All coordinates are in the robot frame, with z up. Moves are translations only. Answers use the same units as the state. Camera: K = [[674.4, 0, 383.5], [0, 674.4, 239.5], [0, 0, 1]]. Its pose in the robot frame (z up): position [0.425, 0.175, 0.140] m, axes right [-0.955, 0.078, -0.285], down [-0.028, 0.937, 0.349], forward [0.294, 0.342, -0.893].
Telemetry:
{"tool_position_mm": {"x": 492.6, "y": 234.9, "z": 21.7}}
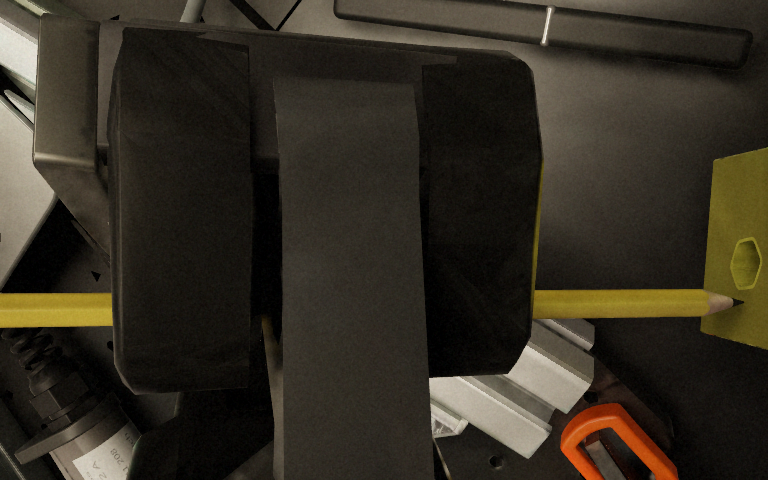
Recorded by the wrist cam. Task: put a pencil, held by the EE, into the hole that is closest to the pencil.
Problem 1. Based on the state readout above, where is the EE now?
{"x": 492.6, "y": 234.9, "z": 21.7}
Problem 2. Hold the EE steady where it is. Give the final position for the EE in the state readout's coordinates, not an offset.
{"x": 492.6, "y": 234.9, "z": 21.7}
